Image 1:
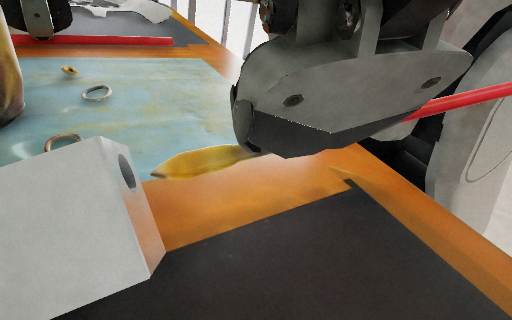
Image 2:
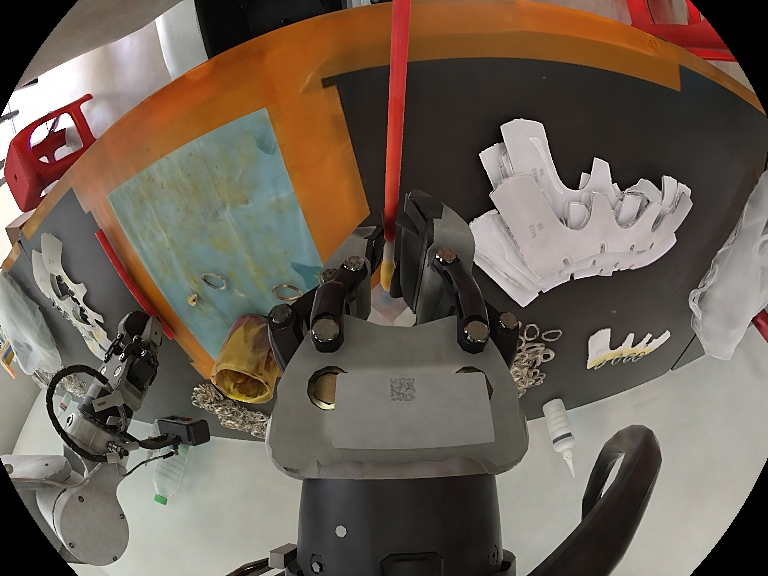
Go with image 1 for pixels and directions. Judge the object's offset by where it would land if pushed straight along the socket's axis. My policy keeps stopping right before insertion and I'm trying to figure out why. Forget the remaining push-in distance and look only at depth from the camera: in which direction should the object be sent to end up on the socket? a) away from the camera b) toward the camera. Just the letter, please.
b
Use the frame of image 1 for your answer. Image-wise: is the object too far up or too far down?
Too far down
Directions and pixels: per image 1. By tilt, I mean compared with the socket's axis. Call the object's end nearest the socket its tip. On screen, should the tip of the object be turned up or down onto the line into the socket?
down
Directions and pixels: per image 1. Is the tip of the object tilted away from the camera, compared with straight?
No
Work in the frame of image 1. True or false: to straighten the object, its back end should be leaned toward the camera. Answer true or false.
true
